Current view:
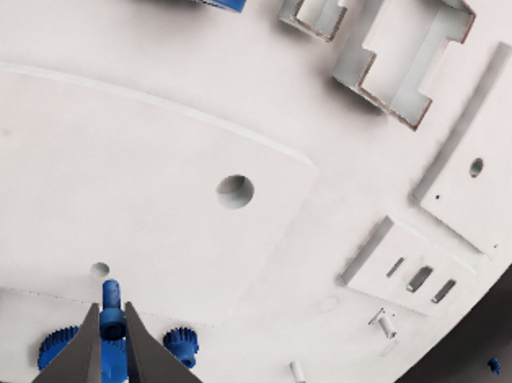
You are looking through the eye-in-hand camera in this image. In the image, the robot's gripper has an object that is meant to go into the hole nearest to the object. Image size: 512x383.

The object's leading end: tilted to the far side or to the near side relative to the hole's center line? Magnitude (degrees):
1° to the far side
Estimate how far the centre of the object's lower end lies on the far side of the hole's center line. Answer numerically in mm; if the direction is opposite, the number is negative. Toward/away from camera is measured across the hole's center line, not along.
+1.4
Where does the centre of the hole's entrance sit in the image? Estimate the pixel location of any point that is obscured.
(99, 270)
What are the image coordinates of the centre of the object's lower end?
(111, 285)
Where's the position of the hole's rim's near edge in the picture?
(100, 262)
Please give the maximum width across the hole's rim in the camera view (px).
19
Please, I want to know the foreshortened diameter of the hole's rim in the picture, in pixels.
14
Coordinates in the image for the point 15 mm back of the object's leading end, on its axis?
(111, 309)
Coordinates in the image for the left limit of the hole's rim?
(90, 269)
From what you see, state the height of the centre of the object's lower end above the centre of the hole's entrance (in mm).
9.2
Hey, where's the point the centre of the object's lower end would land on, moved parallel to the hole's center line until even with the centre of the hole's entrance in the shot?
(111, 272)
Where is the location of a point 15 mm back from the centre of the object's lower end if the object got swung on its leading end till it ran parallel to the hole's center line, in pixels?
(110, 309)
